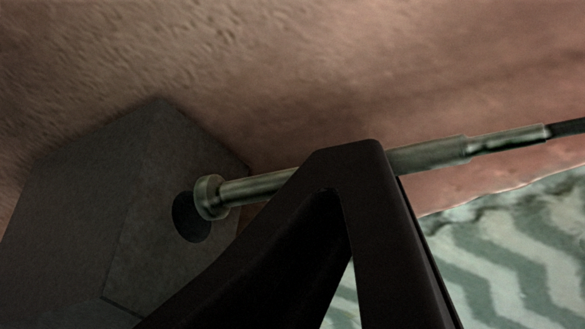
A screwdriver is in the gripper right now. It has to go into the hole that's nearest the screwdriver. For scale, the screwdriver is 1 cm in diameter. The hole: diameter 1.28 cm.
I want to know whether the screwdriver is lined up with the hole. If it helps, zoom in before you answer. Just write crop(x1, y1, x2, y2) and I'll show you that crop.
crop(60, 90, 260, 290)
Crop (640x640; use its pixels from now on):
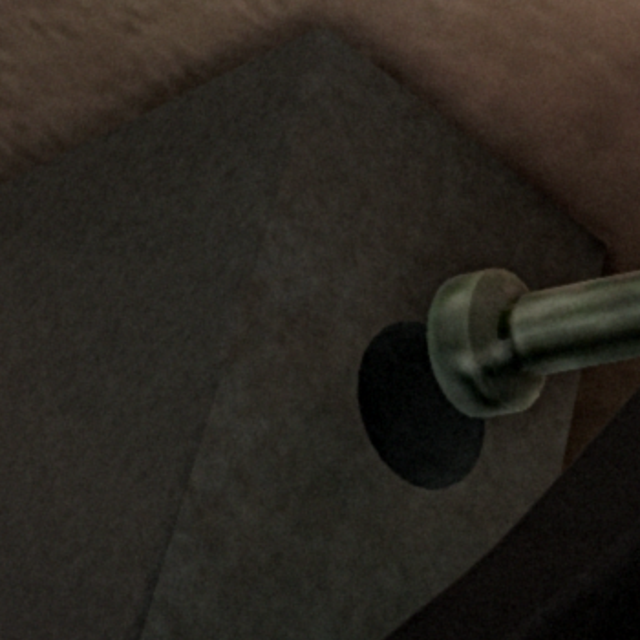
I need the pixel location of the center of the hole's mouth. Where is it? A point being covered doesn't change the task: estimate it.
(423, 404)
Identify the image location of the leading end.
(460, 348)
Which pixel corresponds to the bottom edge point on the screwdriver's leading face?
(476, 418)
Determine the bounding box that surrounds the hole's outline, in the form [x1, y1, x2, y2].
[357, 321, 485, 490]
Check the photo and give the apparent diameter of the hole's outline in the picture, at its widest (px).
174 px
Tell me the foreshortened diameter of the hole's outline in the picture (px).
122 px
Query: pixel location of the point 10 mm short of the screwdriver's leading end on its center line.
(581, 324)
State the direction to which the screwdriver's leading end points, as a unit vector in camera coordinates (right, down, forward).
[-0.88, 0.18, 0.43]
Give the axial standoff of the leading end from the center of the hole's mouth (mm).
9.9 mm
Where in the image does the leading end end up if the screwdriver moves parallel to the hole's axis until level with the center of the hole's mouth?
(365, 382)
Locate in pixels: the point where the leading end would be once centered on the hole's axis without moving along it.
(518, 372)
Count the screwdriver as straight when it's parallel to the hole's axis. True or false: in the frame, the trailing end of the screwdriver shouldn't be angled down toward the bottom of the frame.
True
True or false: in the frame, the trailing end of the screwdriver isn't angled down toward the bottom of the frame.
False
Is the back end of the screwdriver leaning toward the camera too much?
No
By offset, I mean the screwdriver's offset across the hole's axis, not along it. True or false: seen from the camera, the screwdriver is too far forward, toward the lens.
True
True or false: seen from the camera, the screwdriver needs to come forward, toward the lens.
False
